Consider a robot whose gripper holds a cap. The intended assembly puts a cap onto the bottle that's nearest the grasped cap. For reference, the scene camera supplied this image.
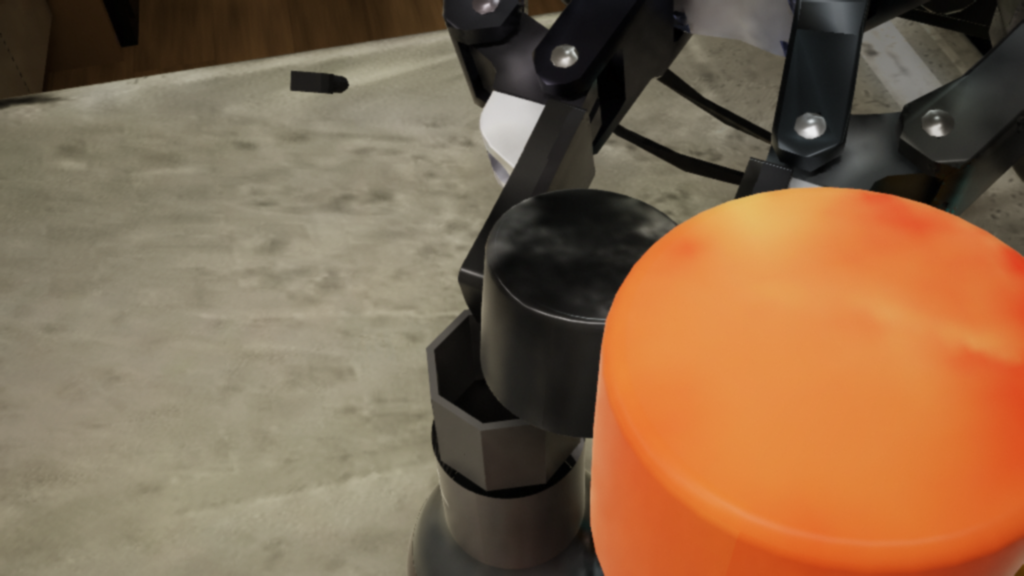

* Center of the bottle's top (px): (502, 363)
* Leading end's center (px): (579, 361)
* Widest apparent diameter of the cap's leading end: 199 px
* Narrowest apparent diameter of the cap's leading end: 145 px
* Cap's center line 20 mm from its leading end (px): (591, 270)
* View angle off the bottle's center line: 36 degrees
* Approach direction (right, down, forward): [0.03, 0.65, 0.76]
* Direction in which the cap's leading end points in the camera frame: [-0.05, 0.74, 0.67]
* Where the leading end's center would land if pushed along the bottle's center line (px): (578, 388)
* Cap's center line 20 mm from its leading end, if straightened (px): (581, 283)
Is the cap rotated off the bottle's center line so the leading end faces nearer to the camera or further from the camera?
Nearer
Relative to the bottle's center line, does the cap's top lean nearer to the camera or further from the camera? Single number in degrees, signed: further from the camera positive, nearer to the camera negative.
8
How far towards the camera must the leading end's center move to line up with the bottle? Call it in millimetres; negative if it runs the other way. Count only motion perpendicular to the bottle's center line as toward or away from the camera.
-6
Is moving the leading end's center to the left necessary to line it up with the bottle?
Yes
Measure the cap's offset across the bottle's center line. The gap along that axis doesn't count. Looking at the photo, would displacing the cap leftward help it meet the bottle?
Yes
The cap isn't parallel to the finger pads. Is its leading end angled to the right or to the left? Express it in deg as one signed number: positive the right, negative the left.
-1
